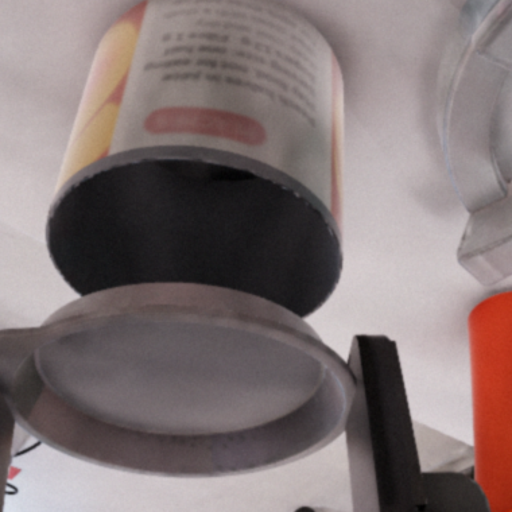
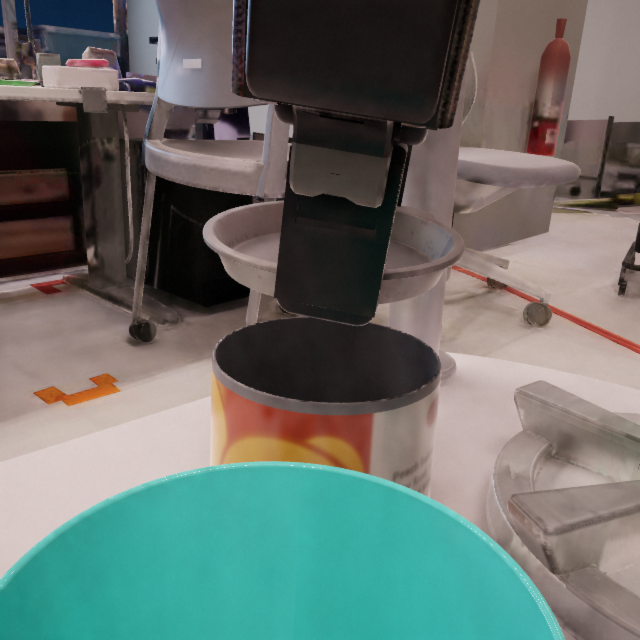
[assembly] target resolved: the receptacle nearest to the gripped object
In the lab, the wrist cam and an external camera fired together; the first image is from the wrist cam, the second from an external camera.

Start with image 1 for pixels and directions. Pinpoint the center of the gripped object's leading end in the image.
(179, 369)

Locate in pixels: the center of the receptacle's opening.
(191, 262)

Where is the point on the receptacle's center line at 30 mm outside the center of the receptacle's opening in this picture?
(173, 391)

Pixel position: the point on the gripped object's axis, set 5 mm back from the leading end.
(178, 392)

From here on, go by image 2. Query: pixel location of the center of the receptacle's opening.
(326, 353)

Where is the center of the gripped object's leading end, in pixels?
(331, 264)

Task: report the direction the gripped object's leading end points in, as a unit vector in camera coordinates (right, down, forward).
[-0.05, 0.91, 0.41]

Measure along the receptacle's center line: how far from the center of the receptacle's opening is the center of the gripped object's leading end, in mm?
25.2 mm

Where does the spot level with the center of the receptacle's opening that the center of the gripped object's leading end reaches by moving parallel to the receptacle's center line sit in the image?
(327, 354)

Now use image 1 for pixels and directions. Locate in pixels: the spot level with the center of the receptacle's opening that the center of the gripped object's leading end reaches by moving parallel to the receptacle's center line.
(194, 262)

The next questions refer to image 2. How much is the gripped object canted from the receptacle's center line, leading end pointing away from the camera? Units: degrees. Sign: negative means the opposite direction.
5

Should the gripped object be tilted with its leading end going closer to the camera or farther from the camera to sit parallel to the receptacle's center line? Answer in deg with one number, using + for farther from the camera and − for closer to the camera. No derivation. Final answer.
-5

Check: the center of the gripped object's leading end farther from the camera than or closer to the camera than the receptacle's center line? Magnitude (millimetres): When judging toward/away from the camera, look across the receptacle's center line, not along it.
Closer, 0.6 mm

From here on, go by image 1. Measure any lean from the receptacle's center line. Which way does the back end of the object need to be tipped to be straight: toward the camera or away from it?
The back end needs to be tipped away from the camera.

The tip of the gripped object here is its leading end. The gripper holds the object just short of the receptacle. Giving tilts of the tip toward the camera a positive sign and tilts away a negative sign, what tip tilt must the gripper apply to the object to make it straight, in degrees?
+2°
